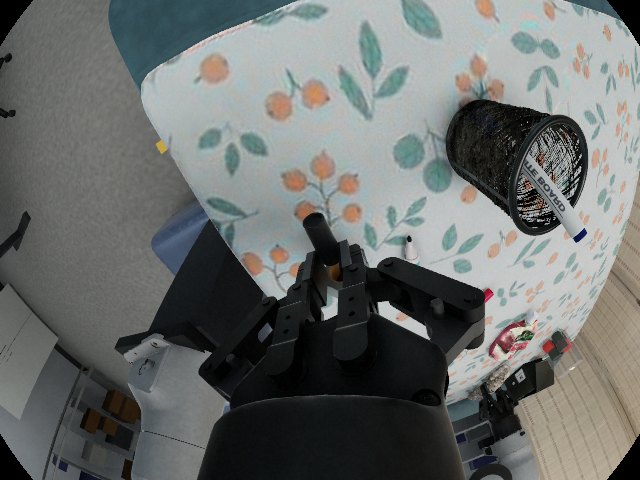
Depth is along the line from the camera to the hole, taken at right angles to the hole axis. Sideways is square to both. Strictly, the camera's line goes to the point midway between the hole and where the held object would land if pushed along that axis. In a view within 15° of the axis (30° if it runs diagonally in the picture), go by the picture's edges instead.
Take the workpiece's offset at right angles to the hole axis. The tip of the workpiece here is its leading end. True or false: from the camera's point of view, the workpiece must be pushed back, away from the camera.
False
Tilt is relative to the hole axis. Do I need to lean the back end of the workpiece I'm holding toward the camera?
Yes.
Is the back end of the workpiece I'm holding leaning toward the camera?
No.
